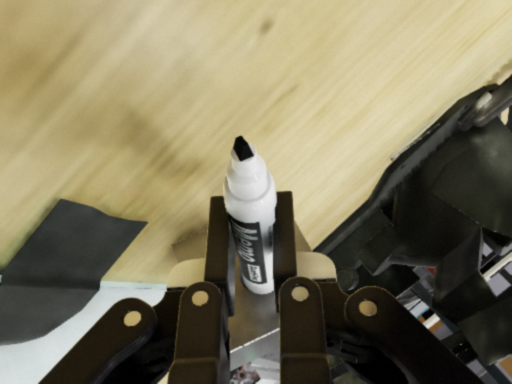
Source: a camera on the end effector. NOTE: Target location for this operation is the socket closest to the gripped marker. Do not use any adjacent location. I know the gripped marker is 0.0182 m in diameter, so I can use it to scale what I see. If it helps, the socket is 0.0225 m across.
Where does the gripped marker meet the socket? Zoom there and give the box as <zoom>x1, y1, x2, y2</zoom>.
<zoom>200, 190, 350, 340</zoom>
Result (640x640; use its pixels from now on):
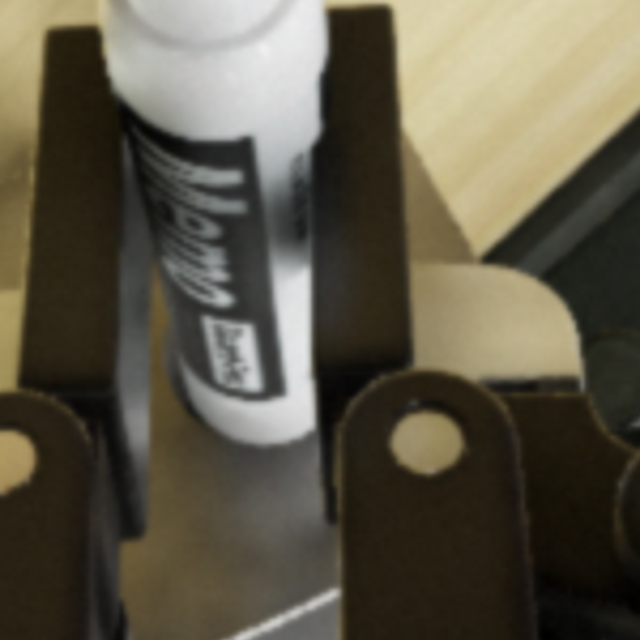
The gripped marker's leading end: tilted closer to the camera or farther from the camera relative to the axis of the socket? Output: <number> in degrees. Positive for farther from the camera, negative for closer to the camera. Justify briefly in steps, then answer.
Leading end at (265, 365)
50 mm back along its center line: (240, 197)
If it were straight, that would be at (245, 162)
The difference has a component of 33.3 px closer to the camera
At about 10.1 px/mm, that's 33.3 / 10.1 = 3.3 mm
Its tail end leans asin(3.3 / 50) = 4° that way, so its leading end points farther from the camera
Answer: +4
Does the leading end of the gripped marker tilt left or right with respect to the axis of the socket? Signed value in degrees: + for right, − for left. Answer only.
+1
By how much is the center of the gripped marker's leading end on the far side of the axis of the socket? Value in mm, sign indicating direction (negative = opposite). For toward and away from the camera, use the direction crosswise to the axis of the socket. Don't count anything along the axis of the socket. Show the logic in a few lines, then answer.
Leading end at (265, 365), socket at (261, 346)
Gap along the axis ≈ 2.2 mm
Pushed straight in, it lands at (265, 372)
Its miss has a component of 26.9 px closer to the camera
Scale that way ≈ 8.39 px/mm
Offset = 26.9 / 8.39 = 3.2 mm
Answer: -3.2
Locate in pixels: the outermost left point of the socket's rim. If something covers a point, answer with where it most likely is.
(162, 355)
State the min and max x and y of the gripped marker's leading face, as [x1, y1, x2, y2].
[183, 287, 347, 446]
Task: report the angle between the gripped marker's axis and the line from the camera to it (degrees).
17°
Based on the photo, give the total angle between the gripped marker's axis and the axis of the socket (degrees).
4°
